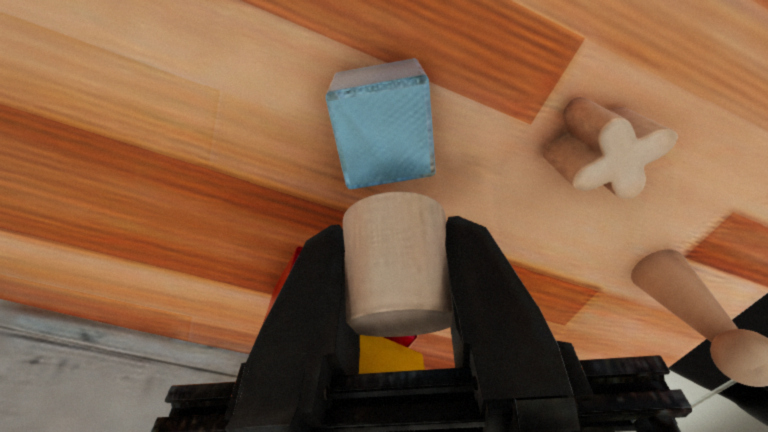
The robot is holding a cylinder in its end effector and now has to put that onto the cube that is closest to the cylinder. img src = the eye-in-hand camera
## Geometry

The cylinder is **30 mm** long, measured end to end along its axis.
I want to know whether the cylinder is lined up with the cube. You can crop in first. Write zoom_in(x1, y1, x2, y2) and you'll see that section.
zoom_in(200, 10, 550, 360)
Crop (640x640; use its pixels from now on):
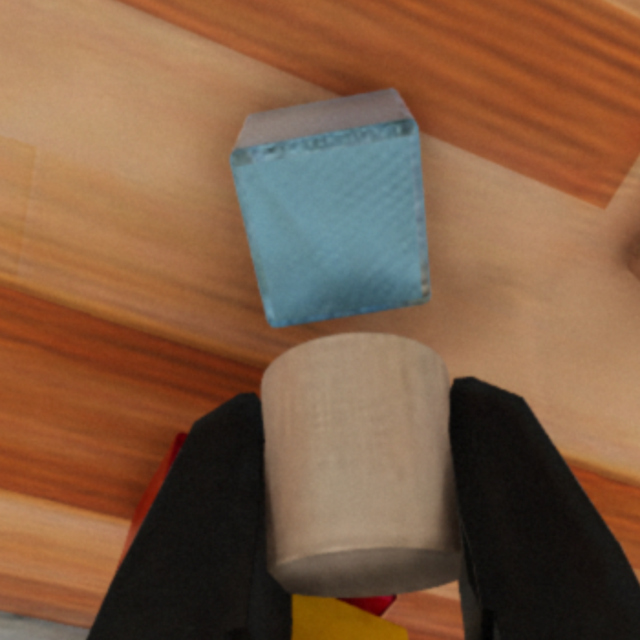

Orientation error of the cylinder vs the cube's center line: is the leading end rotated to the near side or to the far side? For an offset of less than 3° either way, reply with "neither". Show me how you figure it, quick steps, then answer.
If it were straight, the cylinder would be seen about 34° from end-on
It's seen about 61° from end-on
Its back end leans 61 - 34 = 27° to the far side, so its leading end points to the near side
Final answer: Near side

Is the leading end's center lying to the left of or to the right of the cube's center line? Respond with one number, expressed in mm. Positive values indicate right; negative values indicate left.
0.3

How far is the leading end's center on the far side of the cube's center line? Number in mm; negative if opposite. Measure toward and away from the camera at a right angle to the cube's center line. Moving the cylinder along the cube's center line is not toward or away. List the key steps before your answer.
Leading end at (354, 381), cube at (337, 235)
Gap along the axis ≈ 14.2 mm
Pushed straight on, it lands at (349, 336)
Its miss has a component of 101.4 px to the far side
Scale that way ≈ 5.45 px/mm
Offset = 101.4 / 5.45 = 18.6 mm
Final answer: 18.6

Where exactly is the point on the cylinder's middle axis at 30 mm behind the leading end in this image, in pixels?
(368, 576)

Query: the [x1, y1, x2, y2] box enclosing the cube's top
[224, 120, 434, 332]

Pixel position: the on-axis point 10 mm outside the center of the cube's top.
(339, 260)

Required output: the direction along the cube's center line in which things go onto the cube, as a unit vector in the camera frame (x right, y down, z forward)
[-0.04, -0.54, 0.84]

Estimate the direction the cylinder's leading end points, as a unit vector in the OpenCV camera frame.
[-0.05, -0.87, 0.49]

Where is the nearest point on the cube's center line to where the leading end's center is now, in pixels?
(340, 272)
